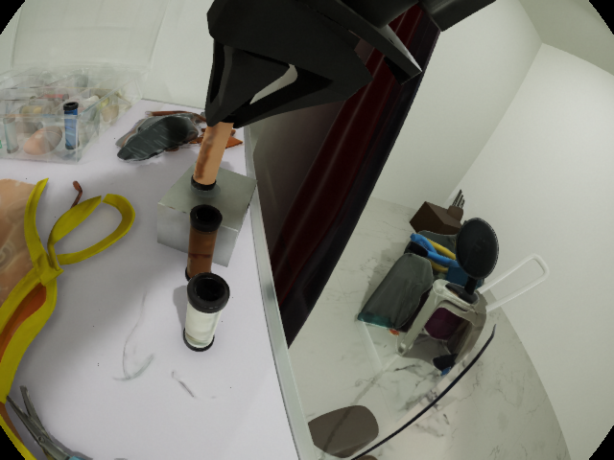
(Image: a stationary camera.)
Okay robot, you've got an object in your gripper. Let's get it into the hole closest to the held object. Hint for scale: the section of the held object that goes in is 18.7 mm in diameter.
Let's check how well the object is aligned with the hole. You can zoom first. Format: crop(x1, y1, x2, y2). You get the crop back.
crop(100, 90, 240, 230)
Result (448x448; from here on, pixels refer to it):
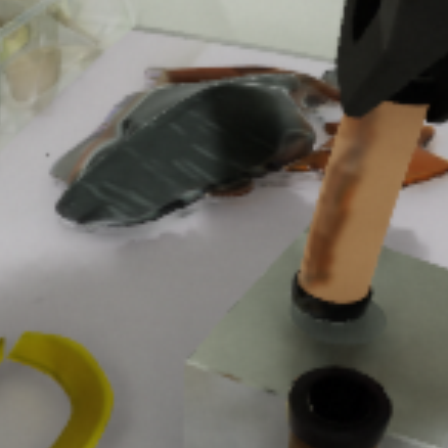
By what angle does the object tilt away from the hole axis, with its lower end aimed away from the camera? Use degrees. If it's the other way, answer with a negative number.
-1.9
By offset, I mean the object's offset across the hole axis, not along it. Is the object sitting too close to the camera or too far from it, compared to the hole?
Too close
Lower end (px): x=329, y=301
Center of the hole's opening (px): x=338, y=314
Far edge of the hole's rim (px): x=343, y=288
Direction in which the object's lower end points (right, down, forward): [-0.40, 0.74, 0.54]
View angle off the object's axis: 58.7°
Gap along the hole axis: 4.7 mm
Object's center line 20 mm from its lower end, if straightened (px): x=345, y=223
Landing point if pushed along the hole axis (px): x=325, y=318
